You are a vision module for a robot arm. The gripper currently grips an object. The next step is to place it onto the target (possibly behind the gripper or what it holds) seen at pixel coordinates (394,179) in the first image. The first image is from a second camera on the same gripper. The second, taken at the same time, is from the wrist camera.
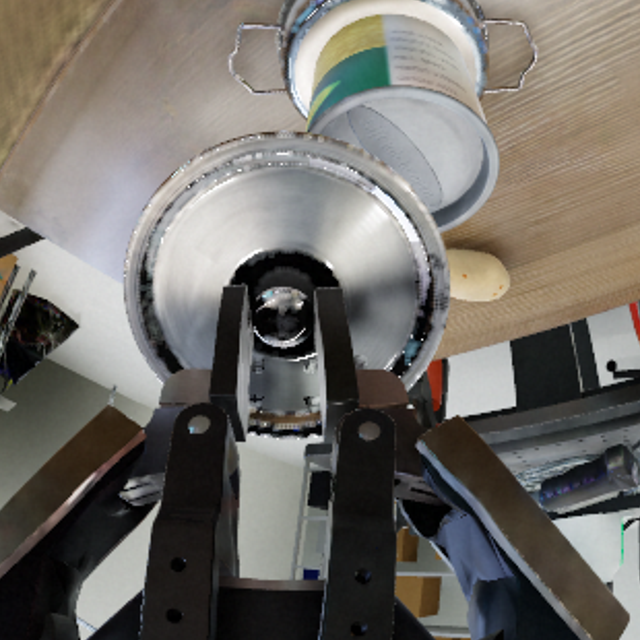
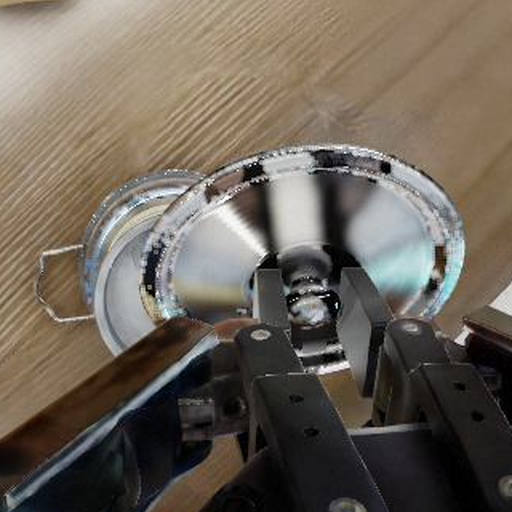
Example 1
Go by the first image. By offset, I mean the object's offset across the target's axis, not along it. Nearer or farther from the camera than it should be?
farther

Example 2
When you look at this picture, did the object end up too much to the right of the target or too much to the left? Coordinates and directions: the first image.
left

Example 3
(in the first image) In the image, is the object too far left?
Yes

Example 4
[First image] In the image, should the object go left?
No

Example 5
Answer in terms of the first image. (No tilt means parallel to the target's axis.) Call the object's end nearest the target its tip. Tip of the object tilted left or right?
Left

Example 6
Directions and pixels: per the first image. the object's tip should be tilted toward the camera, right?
yes

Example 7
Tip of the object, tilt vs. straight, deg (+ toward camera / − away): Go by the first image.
-36°
